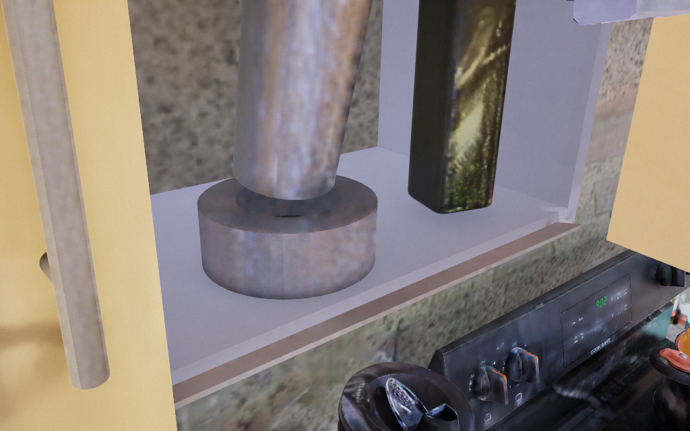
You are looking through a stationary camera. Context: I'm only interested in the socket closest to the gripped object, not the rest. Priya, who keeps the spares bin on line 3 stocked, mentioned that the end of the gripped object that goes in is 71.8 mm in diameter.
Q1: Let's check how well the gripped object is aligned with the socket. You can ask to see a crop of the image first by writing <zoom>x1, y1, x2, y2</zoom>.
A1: <zoom>180, 0, 470, 290</zoom>
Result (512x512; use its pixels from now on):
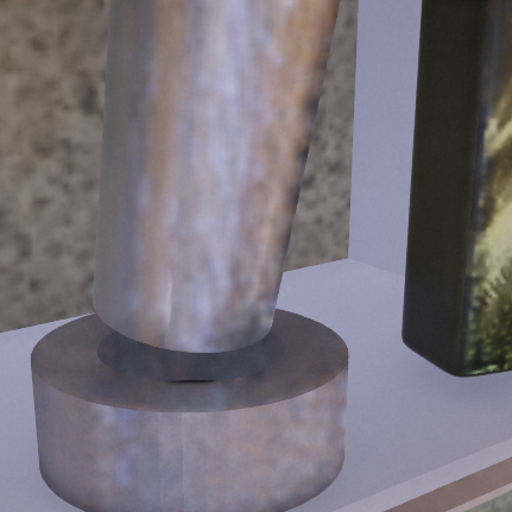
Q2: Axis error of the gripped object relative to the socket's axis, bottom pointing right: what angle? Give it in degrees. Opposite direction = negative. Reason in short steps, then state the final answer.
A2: Bottom at (183, 310)
50 mm back along its center line: (199, 189)
If it were straight, that would be at (180, 183)
The difference has a component of 18.7 px right
At about 2.7 px/mm, that's 18.7 / 2.7 = 6.9 mm
Its rear end leans asin(6.9 / 50) = 8° that way, so its bottom points left
So: -8
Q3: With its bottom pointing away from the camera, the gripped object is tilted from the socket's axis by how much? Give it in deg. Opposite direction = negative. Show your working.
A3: If it were straight, the gripped object would be seen about 72° from end-on
It's seen about 64° from end-on
Its rear end leans 72 - 64 = 8° toward the camera, so its bottom points away from the camera
So: 8
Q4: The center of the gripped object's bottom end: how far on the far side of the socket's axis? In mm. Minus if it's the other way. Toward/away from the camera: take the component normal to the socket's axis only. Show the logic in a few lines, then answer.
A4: Bottom at (183, 310), socket at (191, 347)
Gap along the axis ≈ 14.8 mm
Pushed straight in, it lands at (184, 345)
Its miss has a component of 1.9 px away from the camera
Scale that way ≈ 0.87 px/mm
Offset = 1.9 / 0.87 = 2.2 mm
So: 2.2
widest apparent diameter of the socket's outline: 187 px
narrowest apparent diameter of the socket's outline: 65 px
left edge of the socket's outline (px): (97, 348)
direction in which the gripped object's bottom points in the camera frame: [-0.17, 0.86, 0.48]
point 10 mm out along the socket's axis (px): (191, 323)
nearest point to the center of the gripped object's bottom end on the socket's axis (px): (191, 311)
